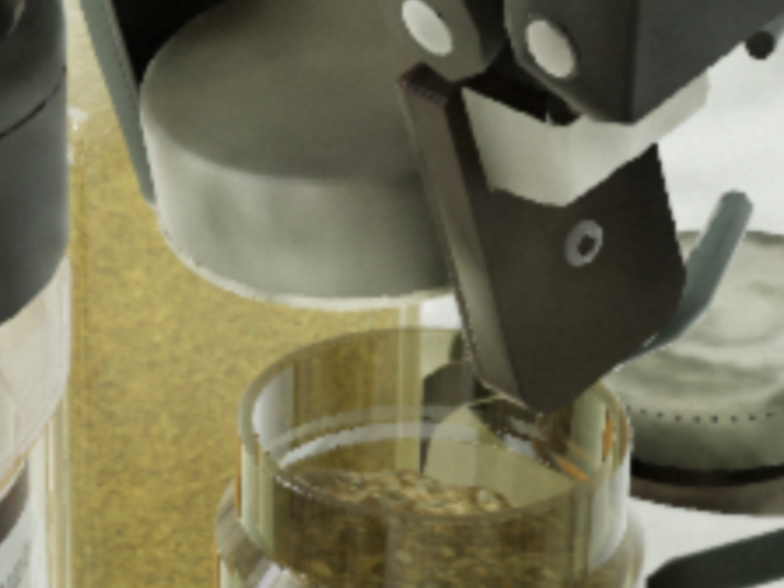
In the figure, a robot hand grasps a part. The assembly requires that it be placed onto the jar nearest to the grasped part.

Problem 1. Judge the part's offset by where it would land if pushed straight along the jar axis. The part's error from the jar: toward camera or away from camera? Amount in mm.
Away from camera, 1 mm.

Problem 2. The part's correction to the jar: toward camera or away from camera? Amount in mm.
Toward camera, 1 mm.

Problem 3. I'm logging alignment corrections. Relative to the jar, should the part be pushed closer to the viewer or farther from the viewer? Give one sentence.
It should be pushed closer to the viewer.

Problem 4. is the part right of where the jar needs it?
no

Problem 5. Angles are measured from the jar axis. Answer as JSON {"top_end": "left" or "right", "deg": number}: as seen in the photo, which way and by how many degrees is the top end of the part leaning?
{"top_end": "left", "deg": 9}

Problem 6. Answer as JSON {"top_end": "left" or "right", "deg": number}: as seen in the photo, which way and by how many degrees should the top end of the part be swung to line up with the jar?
{"top_end": "right", "deg": 9}

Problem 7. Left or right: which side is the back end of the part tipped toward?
Left

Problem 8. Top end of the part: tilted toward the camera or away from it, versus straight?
Toward
